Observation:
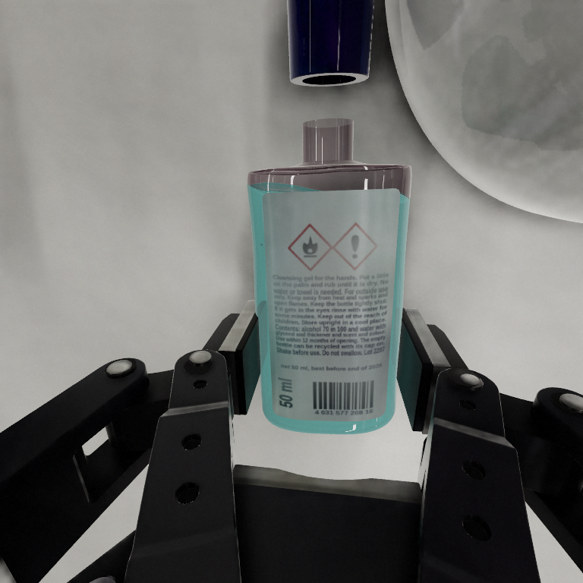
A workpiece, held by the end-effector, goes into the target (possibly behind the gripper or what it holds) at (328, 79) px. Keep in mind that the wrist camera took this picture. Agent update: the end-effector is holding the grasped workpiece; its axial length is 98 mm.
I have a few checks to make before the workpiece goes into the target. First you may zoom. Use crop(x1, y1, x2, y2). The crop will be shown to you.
crop(230, 60, 500, 330)
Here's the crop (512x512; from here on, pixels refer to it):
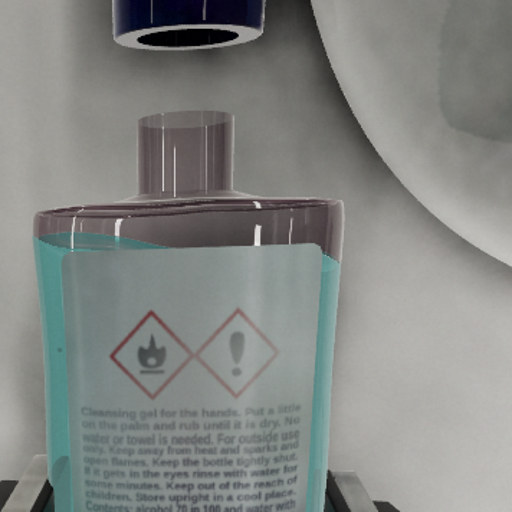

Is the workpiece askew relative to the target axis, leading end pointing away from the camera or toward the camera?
away

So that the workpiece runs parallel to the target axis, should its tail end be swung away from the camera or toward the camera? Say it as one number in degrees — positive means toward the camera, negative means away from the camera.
-5.4

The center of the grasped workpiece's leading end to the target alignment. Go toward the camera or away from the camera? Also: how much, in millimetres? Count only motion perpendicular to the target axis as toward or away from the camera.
away, 1.8 mm

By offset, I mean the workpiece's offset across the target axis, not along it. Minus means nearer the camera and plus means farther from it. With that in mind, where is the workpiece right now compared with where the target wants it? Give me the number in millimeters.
-1.8 mm
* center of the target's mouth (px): x=187, y=37
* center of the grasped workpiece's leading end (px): x=184, y=120
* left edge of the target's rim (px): x=136, y=40
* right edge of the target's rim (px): x=239, y=33
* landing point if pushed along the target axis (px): x=185, y=35
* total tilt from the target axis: 5.4°
